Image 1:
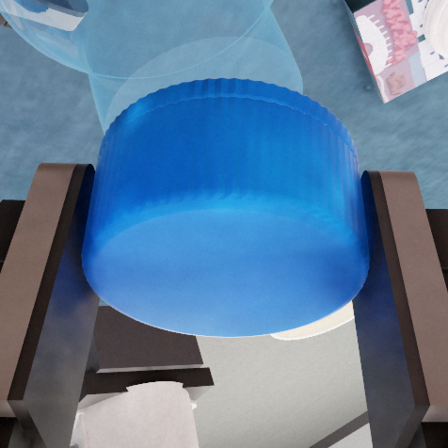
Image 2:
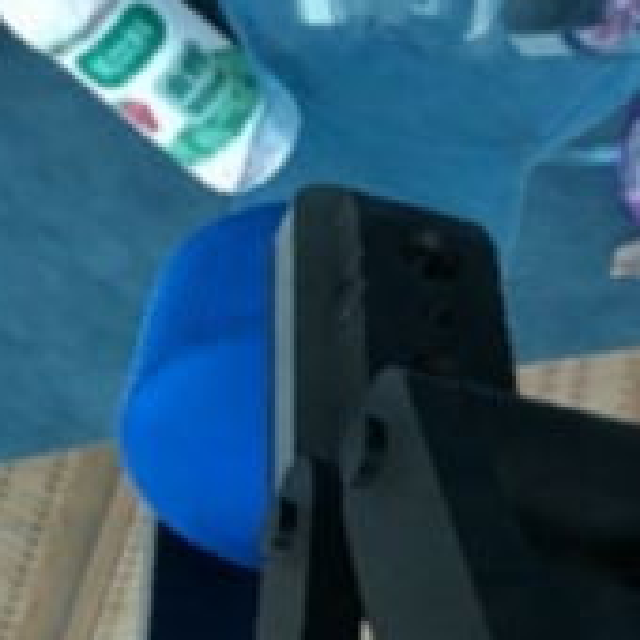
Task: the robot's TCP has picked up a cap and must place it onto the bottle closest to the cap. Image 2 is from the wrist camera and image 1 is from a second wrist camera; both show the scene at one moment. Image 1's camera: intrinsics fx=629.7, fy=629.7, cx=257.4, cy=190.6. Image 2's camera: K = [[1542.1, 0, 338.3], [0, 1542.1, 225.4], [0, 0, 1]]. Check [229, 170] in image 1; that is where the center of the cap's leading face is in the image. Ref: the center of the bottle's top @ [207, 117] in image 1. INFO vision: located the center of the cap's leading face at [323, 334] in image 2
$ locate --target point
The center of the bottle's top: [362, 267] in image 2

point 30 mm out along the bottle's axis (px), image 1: [266, 272]
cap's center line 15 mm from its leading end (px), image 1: [227, 251]
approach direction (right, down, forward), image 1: [-0.31, -0.79, 0.53]
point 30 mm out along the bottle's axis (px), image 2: [303, 497]
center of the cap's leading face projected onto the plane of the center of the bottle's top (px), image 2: [342, 263]
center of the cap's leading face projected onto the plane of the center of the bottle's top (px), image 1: [212, 125]

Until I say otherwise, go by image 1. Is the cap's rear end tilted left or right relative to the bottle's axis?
left

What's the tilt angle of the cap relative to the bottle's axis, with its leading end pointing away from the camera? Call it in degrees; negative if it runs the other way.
+6

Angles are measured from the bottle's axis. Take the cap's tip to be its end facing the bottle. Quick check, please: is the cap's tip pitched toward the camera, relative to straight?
No

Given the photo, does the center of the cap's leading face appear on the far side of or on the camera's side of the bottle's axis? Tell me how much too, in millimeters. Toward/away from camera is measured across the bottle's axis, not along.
2.4 mm to the far side
